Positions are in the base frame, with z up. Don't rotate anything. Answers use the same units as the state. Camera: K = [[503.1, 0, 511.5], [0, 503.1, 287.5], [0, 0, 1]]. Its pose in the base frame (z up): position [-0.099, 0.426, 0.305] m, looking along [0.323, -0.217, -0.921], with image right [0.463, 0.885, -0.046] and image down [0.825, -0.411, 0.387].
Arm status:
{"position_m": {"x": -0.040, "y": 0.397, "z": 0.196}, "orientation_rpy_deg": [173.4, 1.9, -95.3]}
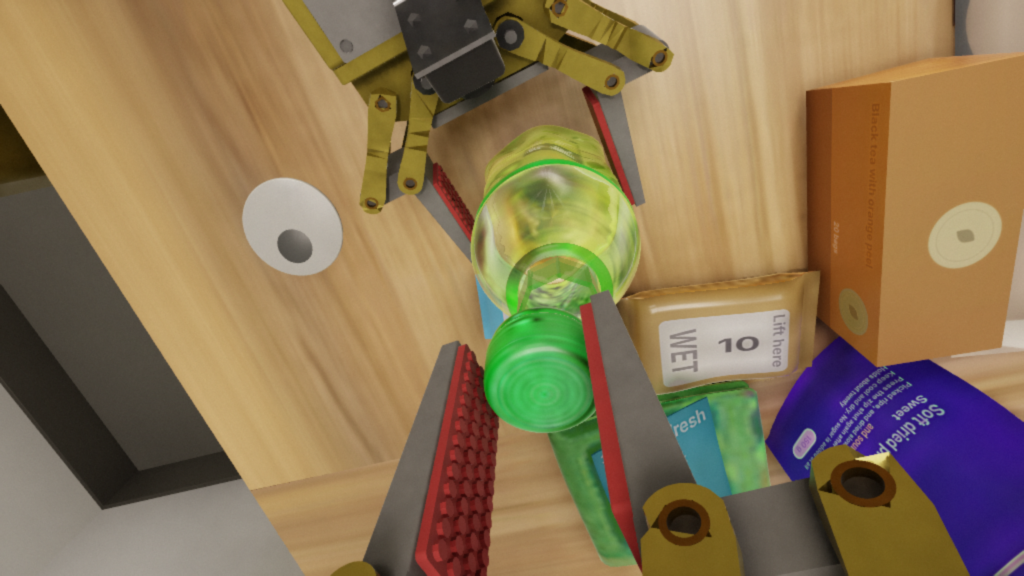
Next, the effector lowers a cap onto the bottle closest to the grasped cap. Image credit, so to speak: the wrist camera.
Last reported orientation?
[173.4, 1.9, -95.3]

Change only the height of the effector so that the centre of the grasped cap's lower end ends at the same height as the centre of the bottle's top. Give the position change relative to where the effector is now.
{"x": 0.000, "y": 0.000, "z": -0.007}

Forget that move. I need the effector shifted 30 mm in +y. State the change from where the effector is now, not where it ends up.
{"x": 0.000, "y": 0.030, "z": 0.000}
